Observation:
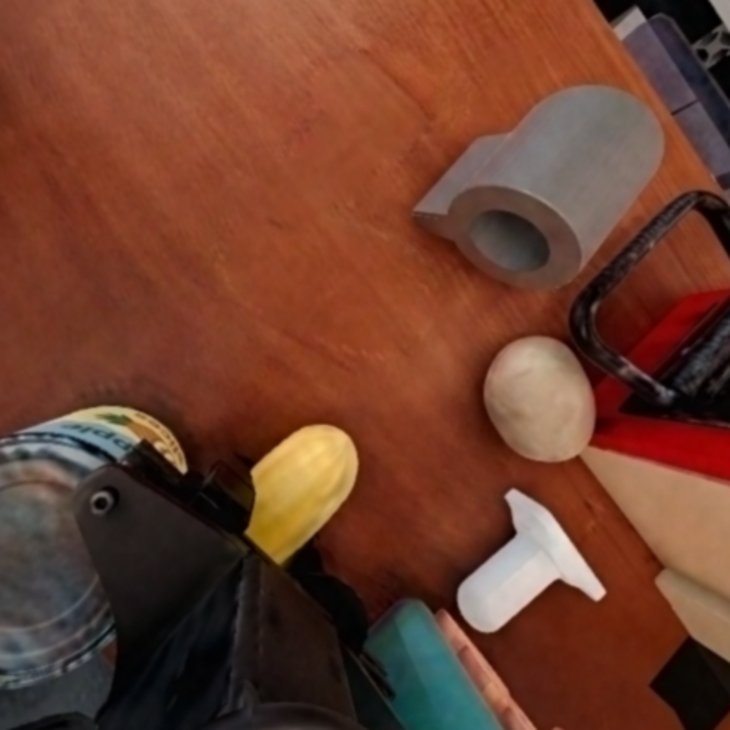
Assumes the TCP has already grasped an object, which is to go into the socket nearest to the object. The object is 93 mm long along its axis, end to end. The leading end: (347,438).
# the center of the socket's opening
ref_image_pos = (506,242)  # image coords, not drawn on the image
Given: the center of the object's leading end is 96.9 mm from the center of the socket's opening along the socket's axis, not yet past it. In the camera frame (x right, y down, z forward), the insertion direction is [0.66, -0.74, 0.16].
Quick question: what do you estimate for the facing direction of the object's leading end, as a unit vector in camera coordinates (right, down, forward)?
[0.67, -0.71, -0.22]
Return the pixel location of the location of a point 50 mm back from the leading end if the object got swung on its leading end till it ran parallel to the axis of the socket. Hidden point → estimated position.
(245,561)
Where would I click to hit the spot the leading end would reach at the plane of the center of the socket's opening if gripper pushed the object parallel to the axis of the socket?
(510,238)
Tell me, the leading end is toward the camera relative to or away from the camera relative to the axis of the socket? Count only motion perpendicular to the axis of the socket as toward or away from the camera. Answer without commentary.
toward
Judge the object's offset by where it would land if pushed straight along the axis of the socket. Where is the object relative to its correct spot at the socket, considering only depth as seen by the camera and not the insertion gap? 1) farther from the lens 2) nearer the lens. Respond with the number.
2
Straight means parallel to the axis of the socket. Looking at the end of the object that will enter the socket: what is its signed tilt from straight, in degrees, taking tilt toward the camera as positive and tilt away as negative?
21°
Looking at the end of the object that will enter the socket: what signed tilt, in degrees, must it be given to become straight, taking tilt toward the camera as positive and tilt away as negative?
-21°
